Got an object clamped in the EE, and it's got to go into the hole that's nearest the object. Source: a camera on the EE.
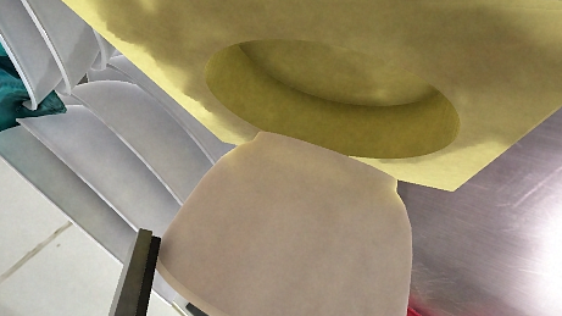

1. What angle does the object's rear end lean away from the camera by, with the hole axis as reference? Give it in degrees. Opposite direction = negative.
10

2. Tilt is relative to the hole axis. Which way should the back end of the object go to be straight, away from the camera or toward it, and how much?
Toward the camera, 10 degrees.

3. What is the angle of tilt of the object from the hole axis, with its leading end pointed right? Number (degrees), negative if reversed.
5

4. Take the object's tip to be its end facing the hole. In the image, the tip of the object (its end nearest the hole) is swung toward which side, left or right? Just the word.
right

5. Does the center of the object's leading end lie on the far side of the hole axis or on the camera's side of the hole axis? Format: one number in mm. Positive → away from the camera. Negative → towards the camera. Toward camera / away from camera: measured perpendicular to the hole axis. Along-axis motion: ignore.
8.8

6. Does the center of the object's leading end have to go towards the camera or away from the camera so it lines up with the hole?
Towards

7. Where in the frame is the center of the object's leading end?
(325, 157)

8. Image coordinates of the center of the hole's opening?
(322, 115)

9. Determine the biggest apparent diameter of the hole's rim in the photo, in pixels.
262

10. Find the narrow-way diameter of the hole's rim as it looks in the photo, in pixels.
105

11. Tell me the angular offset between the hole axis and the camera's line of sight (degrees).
69

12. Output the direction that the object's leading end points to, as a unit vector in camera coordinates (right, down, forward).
[0.34, -0.93, -0.12]

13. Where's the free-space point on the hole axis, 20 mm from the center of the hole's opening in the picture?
(305, 173)

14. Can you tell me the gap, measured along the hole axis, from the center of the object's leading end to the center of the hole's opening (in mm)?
10.8

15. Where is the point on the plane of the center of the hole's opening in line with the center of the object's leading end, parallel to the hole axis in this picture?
(334, 128)

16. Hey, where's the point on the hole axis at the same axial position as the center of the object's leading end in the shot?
(312, 146)
